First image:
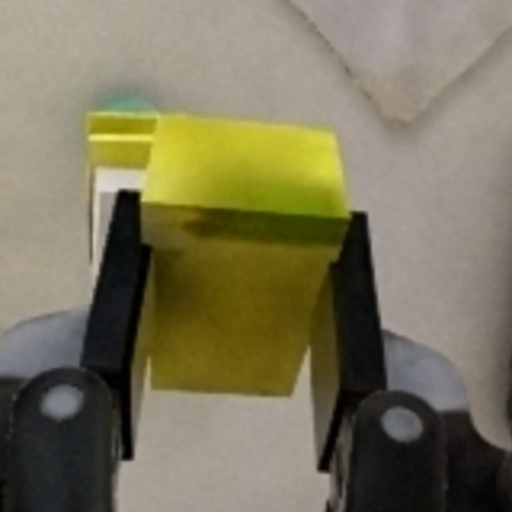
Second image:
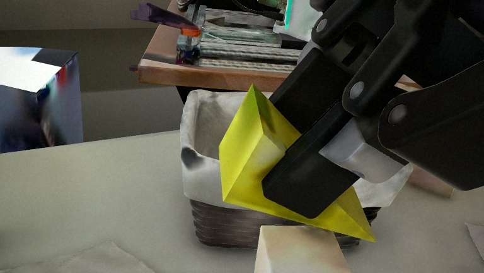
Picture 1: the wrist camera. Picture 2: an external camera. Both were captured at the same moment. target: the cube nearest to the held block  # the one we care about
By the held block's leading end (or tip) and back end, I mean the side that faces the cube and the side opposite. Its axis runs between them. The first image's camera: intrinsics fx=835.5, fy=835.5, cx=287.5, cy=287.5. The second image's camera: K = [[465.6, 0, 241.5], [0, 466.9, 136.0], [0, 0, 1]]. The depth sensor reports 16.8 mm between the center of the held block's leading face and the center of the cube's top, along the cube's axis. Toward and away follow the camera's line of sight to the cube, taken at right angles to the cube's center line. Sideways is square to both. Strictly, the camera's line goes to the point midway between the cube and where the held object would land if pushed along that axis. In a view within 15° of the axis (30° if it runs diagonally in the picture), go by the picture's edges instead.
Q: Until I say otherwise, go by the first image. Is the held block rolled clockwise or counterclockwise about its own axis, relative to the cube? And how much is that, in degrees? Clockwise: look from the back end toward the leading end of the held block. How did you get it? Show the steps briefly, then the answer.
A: Across its leading end, its midline runs from (154, 265) to (310, 277)
Matched to the cube, that would run from (154, 264) to (310, 278)
So it's rolled about 1° counterclockwise
=> counterclockwise, 1 degree

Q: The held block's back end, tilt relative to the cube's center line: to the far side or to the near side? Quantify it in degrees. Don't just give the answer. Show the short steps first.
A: Leading end at (233, 271)
20 mm back along its center line: (231, 338)
If it were straight, that would be at (253, 305)
The difference has a component of 23.4 px to the far side
At about 5.57 px/mm, that's 23.4 / 5.57 = 4.2 mm
Its back end leans asin(4.2 / 20) = 12° that way, so its leading end points to the near side
=> far side, 12 degrees

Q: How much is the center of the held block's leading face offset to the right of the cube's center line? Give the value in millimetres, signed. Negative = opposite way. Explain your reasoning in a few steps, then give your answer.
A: Leading end at (233, 271), cube at (166, 263)
Gap along the axis ≈ 16.8 mm
Pushed straight on, it lands at (219, 248)
Its miss has a component of 54.2 px right
Scale that way ≈ 4.91 px/mm
Offset = 54.2 / 4.91 = 11.0 mm
=> +11.0

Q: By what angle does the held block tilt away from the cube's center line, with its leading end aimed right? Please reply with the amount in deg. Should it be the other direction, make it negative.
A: +16

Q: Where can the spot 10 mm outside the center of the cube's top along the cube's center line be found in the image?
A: (171, 277)

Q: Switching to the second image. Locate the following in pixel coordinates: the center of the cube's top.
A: (304, 249)

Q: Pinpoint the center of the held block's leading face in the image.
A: (295, 194)

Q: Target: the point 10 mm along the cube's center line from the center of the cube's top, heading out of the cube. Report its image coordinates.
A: (309, 227)

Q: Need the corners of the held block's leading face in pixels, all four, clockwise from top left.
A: (218, 146), (352, 187), (375, 242), (223, 201)

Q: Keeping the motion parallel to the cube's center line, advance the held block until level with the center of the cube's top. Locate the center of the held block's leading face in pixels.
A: (289, 230)

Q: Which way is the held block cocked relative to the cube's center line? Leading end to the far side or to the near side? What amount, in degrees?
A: far side, 2 degrees

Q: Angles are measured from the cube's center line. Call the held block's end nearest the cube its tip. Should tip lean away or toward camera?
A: toward

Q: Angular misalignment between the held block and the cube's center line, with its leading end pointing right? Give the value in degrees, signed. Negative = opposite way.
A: -20

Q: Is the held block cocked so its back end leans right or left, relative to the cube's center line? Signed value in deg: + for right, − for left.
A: +20
